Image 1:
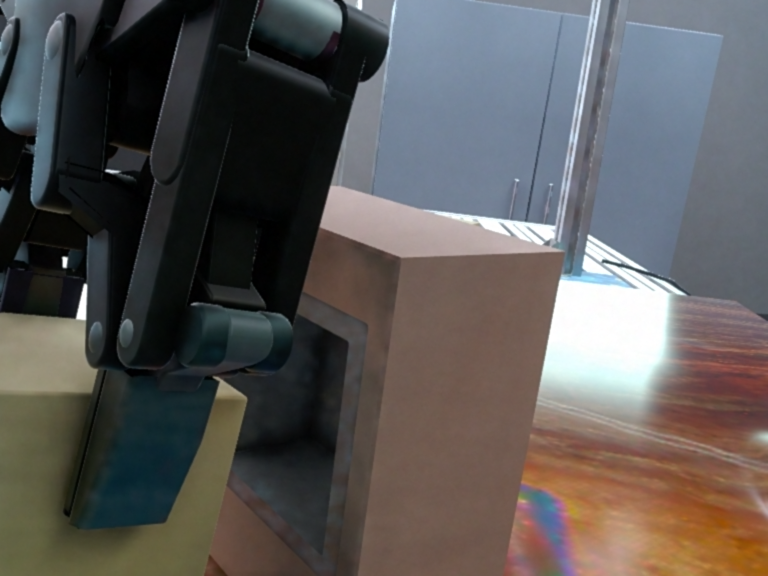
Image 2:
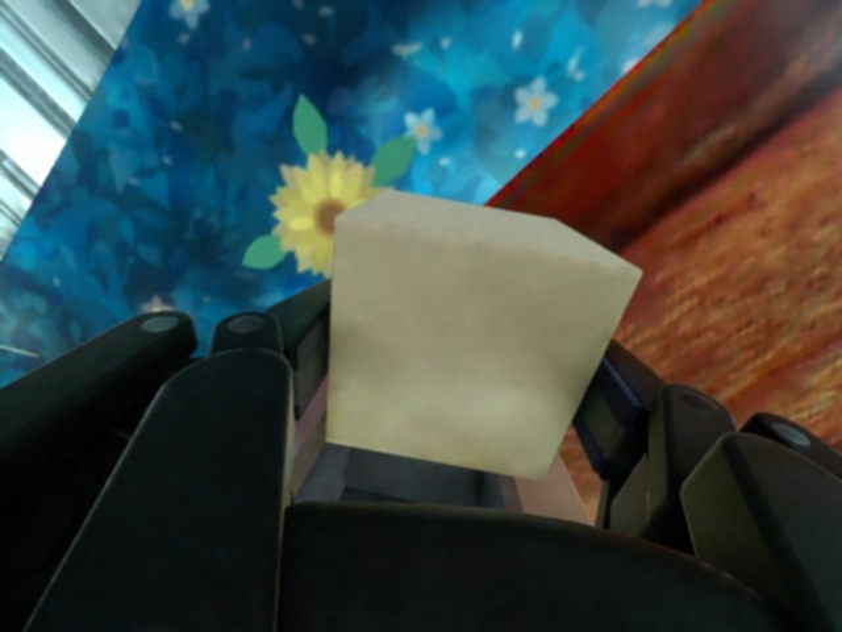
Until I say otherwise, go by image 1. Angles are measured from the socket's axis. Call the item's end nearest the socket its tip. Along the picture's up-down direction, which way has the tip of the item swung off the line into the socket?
Downward
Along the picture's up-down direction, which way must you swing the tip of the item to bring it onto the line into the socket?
Upward
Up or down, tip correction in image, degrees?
Up 9°
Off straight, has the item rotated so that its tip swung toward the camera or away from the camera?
Away from the camera
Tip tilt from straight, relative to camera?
6° away from the camera.
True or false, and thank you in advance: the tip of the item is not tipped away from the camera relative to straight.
False
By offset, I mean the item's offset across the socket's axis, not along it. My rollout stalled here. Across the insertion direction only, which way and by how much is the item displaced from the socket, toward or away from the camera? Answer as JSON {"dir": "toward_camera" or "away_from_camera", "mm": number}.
{"dir": "away_from_camera", "mm": 5.8}
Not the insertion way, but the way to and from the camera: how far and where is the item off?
5.8 mm too far from the camera
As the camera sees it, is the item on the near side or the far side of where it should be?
the far side
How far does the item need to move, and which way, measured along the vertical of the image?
9.4 mm toward the top
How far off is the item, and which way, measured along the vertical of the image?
9.4 mm toward the bottom
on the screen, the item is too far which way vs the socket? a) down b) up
a
